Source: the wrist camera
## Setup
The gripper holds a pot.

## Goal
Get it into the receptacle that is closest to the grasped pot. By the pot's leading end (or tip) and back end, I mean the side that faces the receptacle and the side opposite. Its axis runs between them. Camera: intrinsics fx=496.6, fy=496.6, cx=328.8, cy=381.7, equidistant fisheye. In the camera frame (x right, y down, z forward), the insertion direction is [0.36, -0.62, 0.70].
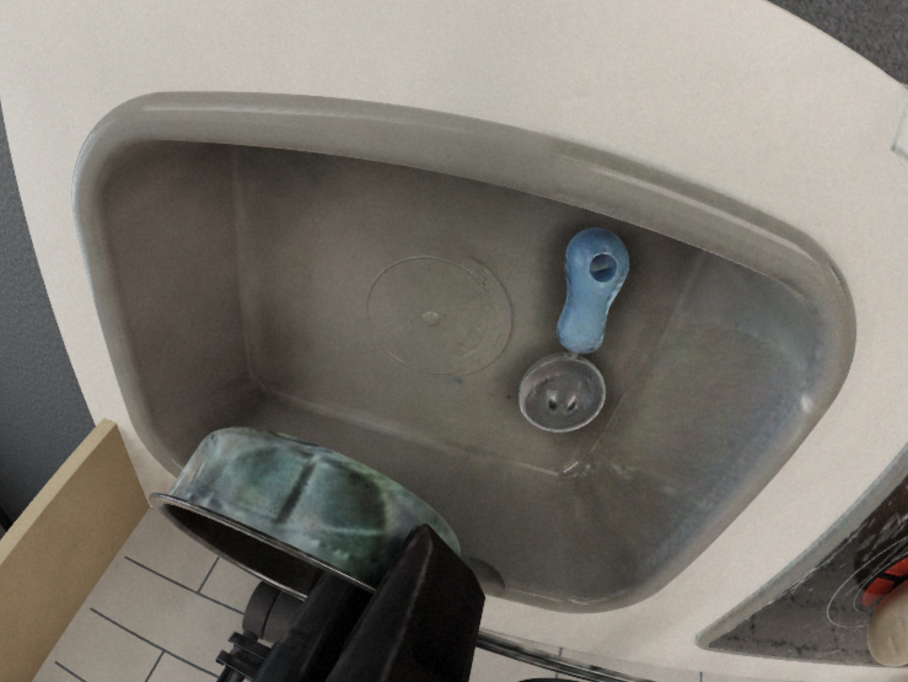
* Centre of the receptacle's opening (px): (405, 430)
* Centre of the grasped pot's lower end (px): (331, 499)
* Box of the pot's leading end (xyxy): [214, 422, 459, 556]
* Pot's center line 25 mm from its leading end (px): (298, 569)
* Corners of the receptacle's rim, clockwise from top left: (74, 131), (863, 320), (606, 617), (160, 472)
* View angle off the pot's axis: 73.4°
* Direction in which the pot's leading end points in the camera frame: [0.41, -0.78, 0.48]
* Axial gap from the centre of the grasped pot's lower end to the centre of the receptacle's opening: 19.7 mm
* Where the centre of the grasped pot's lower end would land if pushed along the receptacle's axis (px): (351, 456)
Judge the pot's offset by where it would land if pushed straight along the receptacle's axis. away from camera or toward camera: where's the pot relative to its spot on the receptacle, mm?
away from camera, 22.4 mm
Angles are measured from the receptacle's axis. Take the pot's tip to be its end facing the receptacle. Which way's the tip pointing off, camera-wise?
Toward the camera.
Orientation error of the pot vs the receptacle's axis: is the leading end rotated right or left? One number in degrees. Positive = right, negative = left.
1.1
